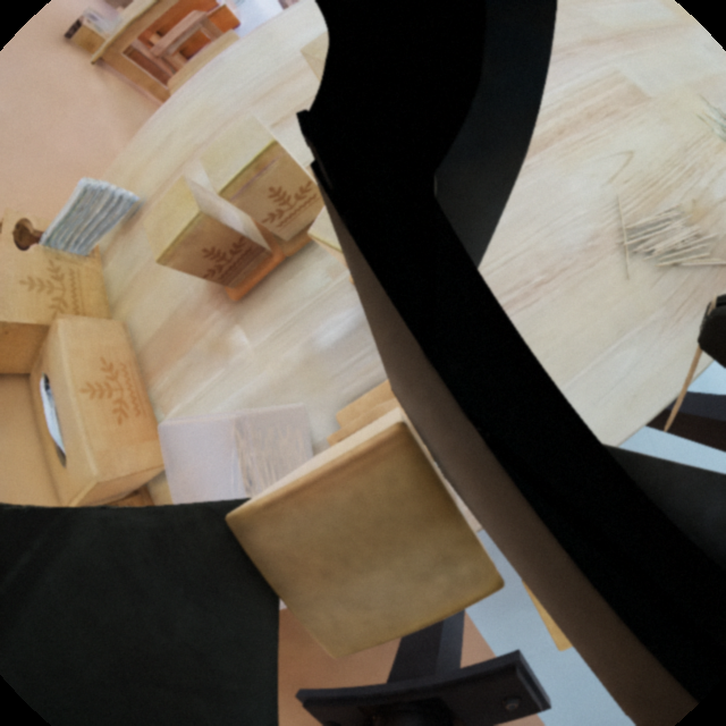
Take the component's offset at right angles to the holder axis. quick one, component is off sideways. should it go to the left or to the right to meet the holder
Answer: to the left

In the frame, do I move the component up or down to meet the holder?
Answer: up

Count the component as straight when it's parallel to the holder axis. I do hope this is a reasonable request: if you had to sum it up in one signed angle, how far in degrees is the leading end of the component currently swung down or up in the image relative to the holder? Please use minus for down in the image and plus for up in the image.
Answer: -5°

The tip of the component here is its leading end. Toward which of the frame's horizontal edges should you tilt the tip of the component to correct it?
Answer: Toward the top edge

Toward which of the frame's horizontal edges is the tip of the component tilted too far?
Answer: Toward the bottom edge

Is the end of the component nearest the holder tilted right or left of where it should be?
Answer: left

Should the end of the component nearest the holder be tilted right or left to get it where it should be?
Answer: right
